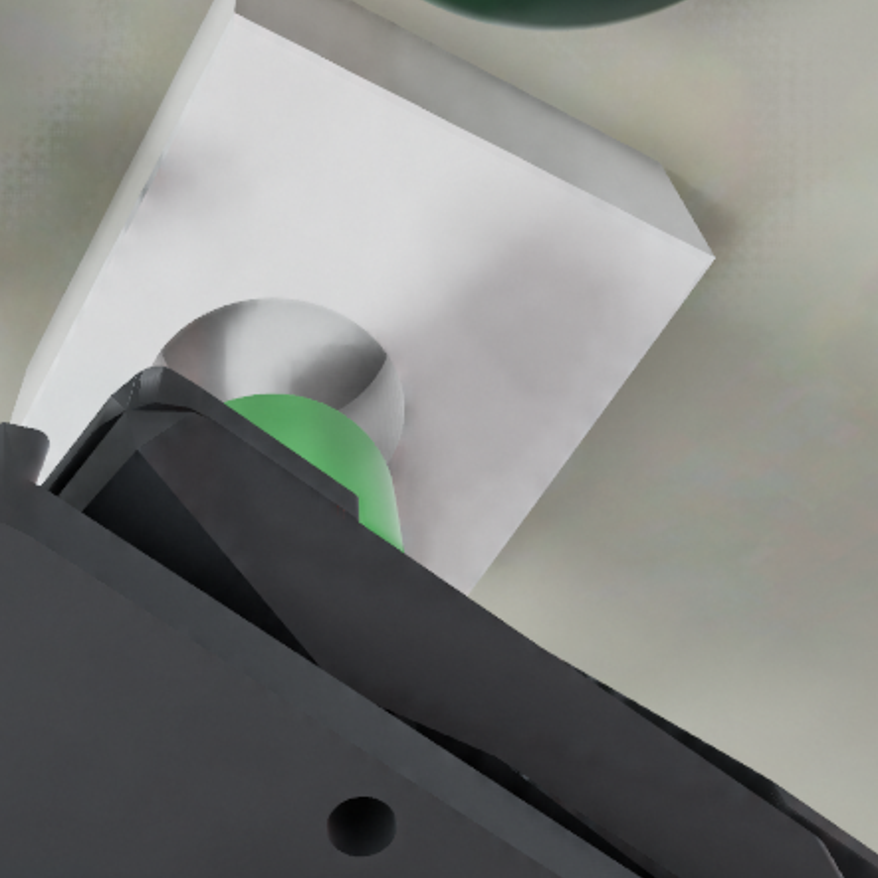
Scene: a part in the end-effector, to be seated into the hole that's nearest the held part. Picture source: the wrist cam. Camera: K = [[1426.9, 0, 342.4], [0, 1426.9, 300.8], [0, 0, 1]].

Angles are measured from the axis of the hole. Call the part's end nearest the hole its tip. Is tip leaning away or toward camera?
away

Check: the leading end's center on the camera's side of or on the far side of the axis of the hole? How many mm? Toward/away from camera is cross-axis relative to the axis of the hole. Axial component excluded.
Far side, 10 mm

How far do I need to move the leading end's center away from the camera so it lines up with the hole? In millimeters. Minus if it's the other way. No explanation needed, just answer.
-10

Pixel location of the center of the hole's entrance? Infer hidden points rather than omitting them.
x=273, y=413

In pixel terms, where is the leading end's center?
x=271, y=507

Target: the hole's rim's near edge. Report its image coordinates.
x=275, y=297

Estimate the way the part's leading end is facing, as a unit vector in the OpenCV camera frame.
[-0.04, -0.31, 0.95]

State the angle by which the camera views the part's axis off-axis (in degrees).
26°

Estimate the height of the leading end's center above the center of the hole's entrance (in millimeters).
11 mm

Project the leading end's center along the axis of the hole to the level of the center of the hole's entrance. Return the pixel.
x=272, y=465
